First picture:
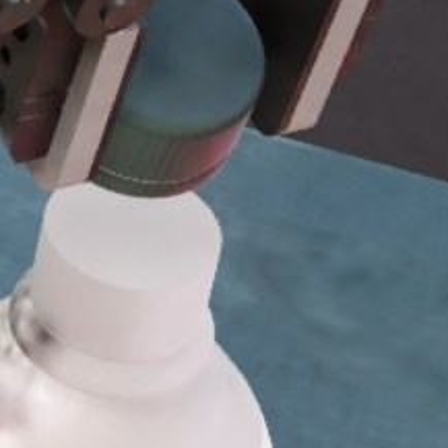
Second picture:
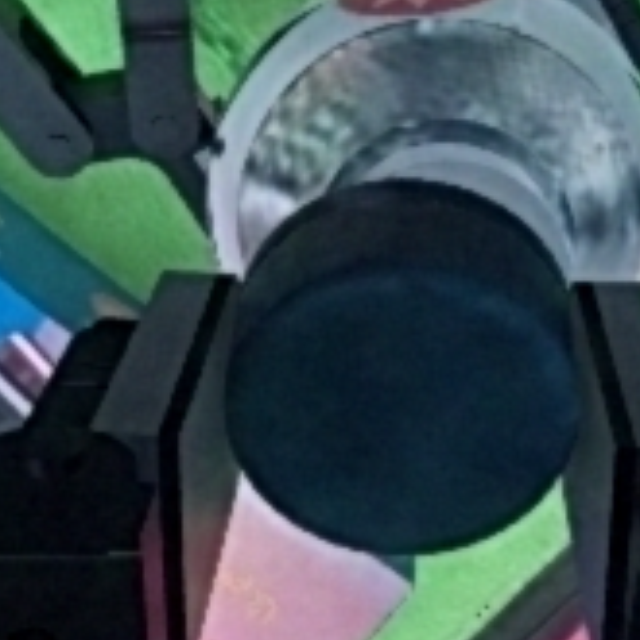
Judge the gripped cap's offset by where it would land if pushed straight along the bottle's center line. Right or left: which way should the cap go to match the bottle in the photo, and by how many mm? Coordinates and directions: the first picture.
Right, 3.9 mm
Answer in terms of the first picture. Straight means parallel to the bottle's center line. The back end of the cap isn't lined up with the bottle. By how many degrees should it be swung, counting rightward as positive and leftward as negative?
-10°
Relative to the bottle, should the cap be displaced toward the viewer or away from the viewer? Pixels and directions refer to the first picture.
Away from the viewer
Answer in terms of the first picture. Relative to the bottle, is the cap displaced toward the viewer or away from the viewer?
Toward the viewer
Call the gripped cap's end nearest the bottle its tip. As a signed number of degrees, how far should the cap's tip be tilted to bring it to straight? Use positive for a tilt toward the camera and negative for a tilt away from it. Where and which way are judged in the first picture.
+14°
